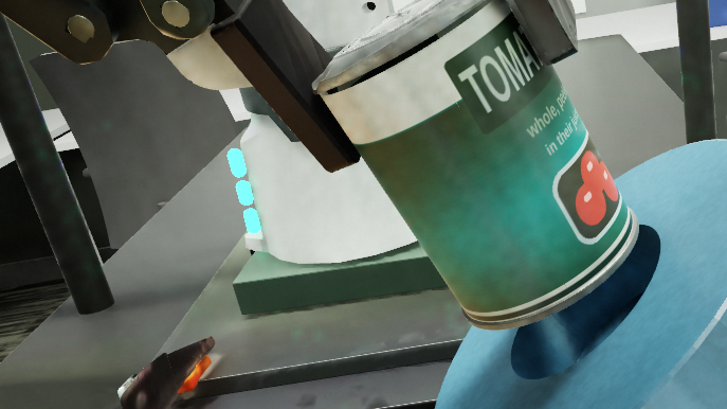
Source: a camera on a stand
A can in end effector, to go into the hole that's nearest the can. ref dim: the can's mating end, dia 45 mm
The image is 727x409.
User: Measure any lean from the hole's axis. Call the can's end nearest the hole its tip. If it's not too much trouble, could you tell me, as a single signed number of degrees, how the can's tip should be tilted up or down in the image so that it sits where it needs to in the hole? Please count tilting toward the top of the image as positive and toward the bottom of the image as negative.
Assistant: +14.1°

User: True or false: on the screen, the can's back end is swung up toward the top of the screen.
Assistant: True

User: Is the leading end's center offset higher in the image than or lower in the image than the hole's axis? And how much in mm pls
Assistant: Higher, 0.3 mm

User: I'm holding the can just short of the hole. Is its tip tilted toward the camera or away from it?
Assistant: Away from the camera.
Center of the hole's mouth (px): (582, 299)
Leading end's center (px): (550, 266)
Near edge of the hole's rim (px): (615, 330)
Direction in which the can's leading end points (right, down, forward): [0.47, 0.78, 0.42]
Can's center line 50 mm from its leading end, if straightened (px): (387, 110)
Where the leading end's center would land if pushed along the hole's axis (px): (582, 297)
